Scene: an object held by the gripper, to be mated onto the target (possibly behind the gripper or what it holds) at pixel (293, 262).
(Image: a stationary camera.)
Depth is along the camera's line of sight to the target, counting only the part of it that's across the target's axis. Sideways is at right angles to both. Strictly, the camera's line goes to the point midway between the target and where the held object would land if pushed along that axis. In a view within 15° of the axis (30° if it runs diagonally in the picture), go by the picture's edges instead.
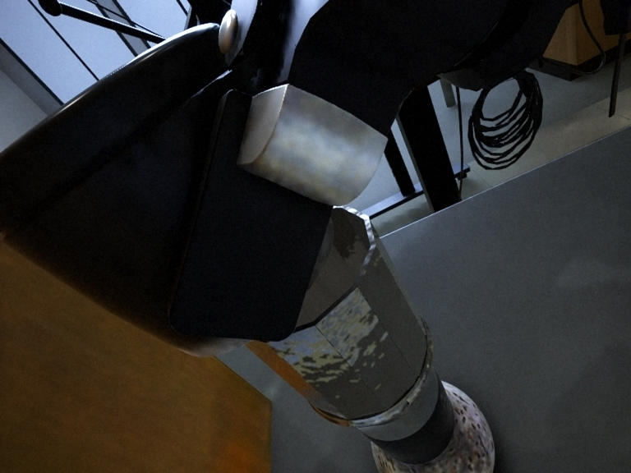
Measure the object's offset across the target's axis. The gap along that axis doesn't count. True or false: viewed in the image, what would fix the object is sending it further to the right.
True

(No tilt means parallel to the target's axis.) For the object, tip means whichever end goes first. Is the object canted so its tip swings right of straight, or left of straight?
Right

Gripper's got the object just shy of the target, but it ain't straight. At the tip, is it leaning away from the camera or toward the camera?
Toward
